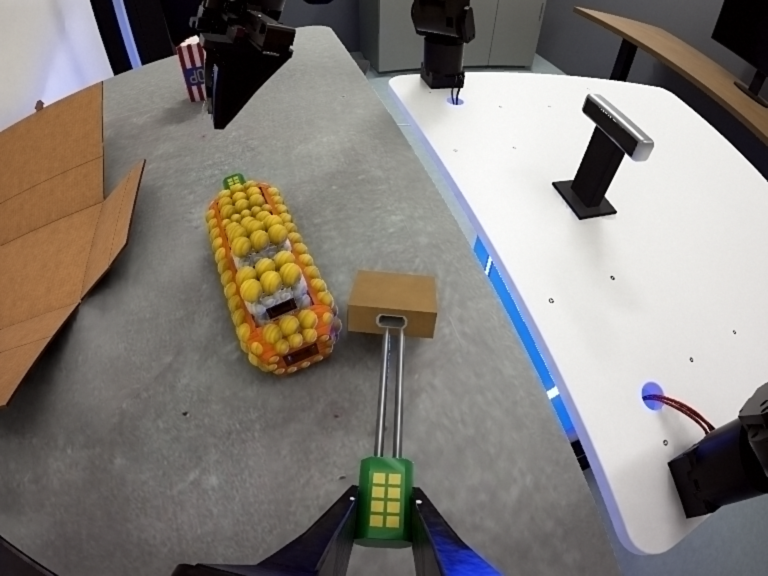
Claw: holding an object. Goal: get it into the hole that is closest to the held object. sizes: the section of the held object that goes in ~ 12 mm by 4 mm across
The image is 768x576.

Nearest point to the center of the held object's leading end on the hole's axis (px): (390, 334)
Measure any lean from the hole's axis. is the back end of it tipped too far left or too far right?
right
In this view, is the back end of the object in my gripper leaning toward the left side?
No
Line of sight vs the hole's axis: 34 degrees
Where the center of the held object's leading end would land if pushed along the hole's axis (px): (395, 316)
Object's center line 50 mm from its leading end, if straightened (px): (387, 390)
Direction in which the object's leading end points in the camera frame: [0.05, -0.63, 0.78]
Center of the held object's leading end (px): (394, 328)
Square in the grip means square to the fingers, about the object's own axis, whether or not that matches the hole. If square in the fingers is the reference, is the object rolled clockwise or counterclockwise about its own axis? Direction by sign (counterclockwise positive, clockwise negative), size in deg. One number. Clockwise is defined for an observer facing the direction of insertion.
-1
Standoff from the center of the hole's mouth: 12.8 mm
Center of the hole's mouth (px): (391, 321)
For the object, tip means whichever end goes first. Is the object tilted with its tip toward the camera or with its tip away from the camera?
It's tilted 10° with its tip toward the camera.
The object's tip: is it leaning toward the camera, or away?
toward
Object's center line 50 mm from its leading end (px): (390, 403)
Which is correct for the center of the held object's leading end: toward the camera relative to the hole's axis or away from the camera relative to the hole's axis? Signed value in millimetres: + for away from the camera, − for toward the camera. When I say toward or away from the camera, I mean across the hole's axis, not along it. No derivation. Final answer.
-4.0
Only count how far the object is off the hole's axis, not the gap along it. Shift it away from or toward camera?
Away
